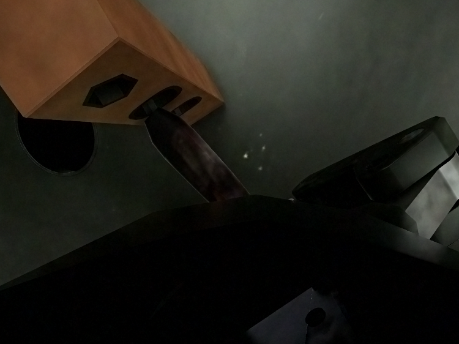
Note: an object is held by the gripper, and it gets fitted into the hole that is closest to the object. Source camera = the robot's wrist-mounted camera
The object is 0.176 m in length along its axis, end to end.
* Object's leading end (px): x=151, y=114
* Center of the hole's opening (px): x=155, y=103
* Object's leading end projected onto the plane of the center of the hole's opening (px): x=149, y=110
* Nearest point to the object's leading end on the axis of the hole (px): x=158, y=107
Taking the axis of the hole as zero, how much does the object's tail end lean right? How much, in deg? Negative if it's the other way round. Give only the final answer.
11
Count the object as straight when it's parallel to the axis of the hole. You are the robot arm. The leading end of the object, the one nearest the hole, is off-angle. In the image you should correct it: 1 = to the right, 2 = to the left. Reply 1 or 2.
1
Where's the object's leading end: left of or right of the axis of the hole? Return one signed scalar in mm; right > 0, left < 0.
-4.3
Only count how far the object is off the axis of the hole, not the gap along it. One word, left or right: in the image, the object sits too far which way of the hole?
left
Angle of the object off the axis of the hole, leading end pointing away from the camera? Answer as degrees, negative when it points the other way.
-8
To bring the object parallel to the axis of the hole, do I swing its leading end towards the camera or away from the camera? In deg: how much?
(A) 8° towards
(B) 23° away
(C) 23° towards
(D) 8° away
D
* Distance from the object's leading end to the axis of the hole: 6.3 mm
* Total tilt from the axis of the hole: 14°
